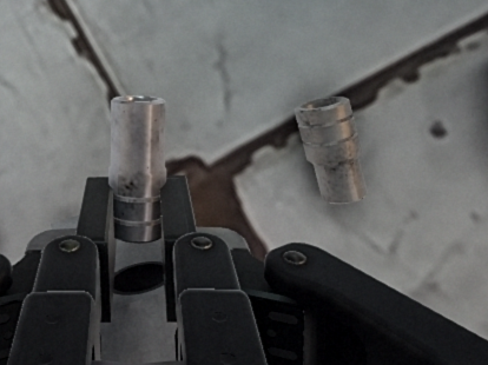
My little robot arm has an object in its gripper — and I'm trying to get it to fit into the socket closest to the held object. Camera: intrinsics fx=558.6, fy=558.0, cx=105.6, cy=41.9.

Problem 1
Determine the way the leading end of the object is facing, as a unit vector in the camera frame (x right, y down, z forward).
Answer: [-0.01, 1.00, 0.02]

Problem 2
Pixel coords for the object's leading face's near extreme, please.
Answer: (139, 244)

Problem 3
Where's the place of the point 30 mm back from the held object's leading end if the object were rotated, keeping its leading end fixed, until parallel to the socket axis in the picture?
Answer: (114, 132)

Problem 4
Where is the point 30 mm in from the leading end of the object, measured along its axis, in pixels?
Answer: (138, 130)

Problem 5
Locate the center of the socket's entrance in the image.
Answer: (139, 277)

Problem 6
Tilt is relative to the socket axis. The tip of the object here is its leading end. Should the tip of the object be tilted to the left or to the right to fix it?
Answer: The tip should be tilted to the right.

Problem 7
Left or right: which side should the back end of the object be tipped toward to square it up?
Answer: Left

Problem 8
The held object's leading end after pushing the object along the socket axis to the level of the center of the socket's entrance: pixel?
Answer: (146, 278)

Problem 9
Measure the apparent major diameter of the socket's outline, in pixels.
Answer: 59 px

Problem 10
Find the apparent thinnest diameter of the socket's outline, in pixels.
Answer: 25 px

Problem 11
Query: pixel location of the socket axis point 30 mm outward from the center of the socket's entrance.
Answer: (117, 177)

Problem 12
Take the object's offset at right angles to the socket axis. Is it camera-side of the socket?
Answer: Yes.

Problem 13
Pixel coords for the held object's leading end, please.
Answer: (136, 233)

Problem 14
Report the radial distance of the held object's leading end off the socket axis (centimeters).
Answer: 0.25 cm
